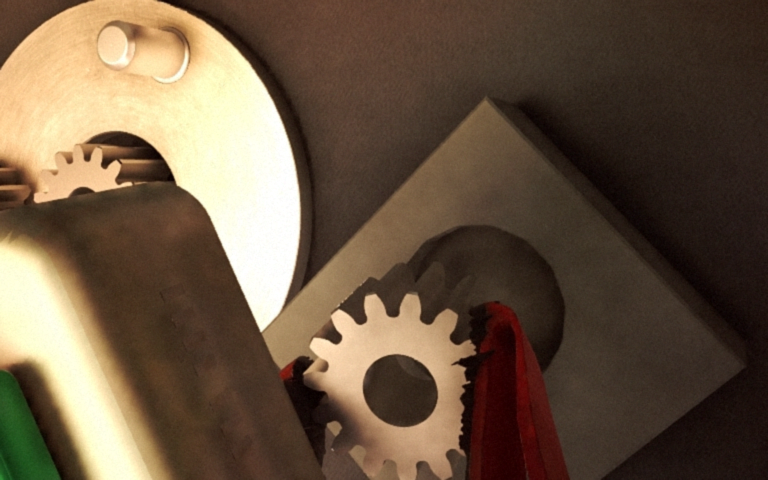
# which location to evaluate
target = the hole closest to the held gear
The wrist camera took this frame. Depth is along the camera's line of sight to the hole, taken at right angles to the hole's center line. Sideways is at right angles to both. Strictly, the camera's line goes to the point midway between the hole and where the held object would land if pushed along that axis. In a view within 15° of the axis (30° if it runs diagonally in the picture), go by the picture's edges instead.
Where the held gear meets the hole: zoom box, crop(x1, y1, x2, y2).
crop(250, 90, 640, 480)
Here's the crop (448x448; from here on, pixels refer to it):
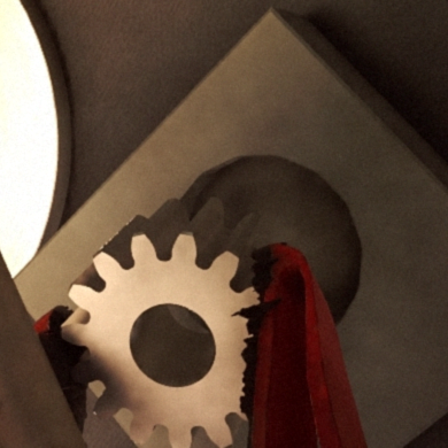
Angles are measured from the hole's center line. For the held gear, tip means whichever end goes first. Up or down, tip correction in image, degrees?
Down 10°
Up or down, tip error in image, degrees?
Up 10°
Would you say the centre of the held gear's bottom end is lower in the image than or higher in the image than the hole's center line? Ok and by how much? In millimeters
1.4 mm lower
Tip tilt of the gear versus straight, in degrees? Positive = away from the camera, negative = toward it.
+2°
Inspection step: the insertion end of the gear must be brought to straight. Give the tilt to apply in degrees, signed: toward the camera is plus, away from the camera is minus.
2°
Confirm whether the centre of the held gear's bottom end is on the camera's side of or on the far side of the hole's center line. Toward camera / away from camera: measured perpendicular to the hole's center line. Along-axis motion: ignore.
far side
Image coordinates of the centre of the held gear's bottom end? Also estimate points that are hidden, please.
[201, 297]
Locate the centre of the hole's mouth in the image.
[260, 255]
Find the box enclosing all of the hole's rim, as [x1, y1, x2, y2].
[166, 155, 360, 353]
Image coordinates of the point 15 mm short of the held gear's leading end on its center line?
[185, 324]
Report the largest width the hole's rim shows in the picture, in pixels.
203
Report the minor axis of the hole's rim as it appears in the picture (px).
189
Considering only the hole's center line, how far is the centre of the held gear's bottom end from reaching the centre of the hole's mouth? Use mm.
18.8 mm
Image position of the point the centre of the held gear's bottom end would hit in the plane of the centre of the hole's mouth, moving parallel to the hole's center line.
[230, 279]
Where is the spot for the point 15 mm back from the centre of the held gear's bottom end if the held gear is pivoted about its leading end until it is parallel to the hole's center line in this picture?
[174, 313]
